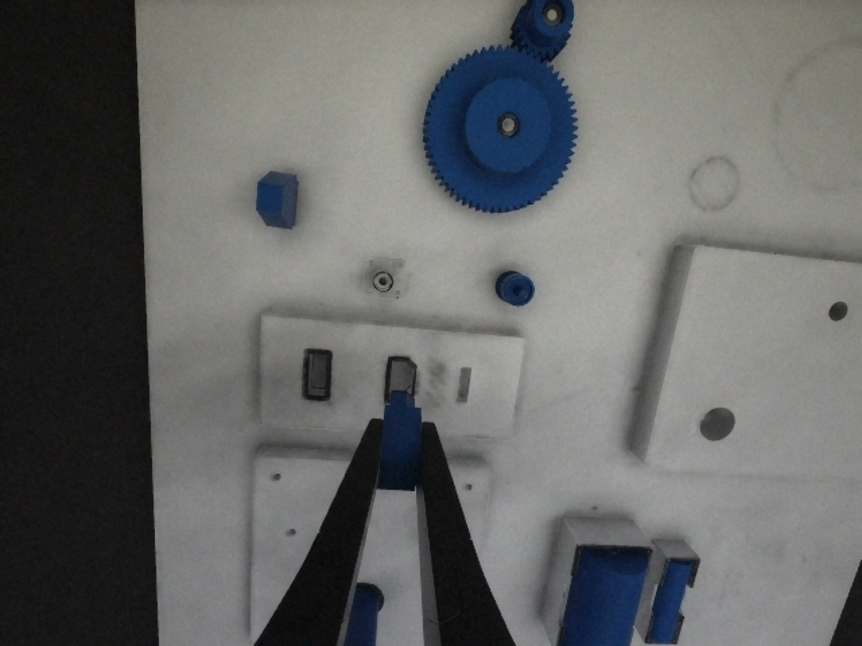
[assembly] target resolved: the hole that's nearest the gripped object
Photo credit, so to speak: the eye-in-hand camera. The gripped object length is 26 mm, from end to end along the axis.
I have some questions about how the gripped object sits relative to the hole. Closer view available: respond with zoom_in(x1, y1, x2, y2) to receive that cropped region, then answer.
zoom_in(340, 310, 510, 480)
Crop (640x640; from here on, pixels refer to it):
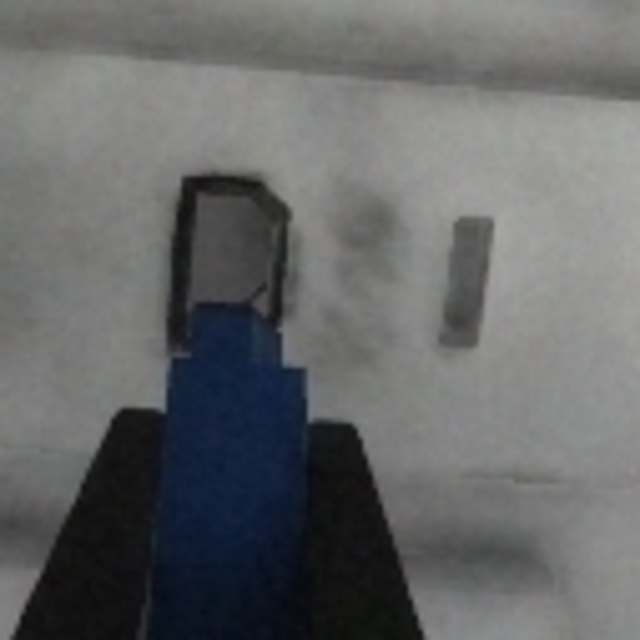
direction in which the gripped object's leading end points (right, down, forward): [-0.03, -0.47, 0.88]
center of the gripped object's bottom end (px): [231, 376]
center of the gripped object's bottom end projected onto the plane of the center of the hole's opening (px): [231, 247]
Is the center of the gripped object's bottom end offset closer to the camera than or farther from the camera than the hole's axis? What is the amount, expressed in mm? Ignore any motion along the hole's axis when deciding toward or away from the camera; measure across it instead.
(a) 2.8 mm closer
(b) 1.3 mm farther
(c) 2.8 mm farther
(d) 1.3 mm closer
a
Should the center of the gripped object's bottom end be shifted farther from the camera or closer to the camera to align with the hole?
farther
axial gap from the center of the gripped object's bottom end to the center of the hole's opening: 37.0 mm
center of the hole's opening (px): [231, 269]
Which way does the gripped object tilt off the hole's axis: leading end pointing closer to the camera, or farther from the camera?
closer
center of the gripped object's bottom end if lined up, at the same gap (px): [231, 403]
